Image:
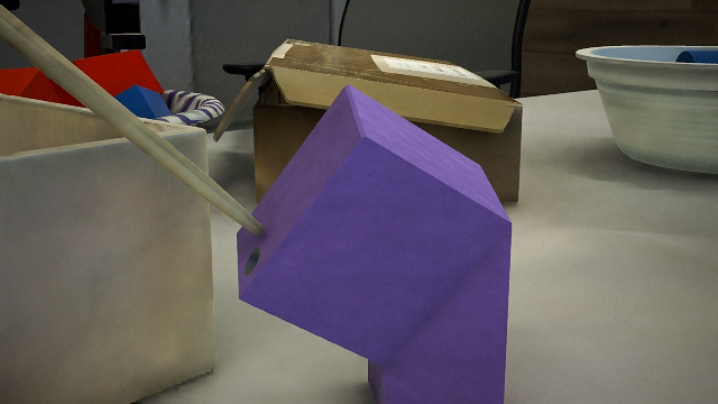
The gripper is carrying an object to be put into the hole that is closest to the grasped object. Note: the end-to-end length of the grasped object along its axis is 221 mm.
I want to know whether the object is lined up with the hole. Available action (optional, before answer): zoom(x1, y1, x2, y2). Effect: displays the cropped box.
zoom(150, 150, 310, 310)
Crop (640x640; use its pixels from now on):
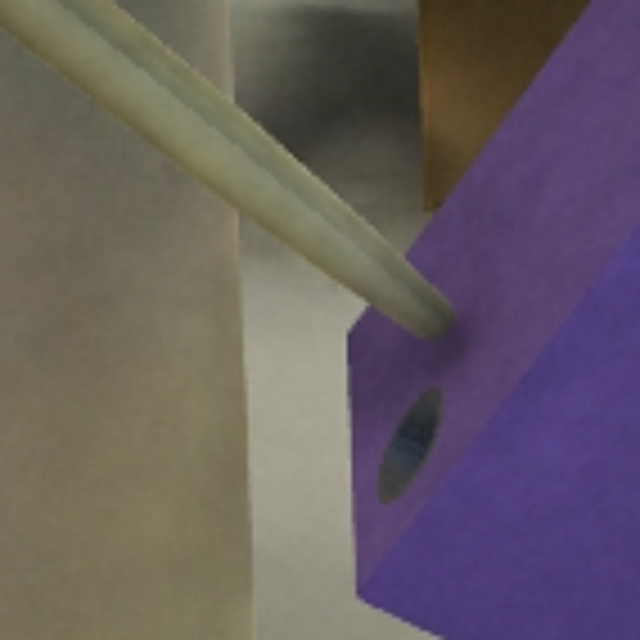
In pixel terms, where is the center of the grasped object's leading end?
(444, 327)
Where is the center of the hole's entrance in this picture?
(410, 445)
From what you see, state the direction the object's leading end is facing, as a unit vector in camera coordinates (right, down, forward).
[0.69, 0.61, 0.39]
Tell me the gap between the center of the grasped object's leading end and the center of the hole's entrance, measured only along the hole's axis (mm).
1.2
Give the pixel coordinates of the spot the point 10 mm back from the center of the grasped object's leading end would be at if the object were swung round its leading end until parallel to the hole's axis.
(277, 243)
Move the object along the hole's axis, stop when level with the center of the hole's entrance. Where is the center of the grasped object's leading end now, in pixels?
(463, 337)
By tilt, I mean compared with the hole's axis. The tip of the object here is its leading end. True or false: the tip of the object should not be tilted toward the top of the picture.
False
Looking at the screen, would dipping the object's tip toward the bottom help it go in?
No
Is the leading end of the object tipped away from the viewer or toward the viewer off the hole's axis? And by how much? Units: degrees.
1° away
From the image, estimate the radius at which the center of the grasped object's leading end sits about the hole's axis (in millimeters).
6.3
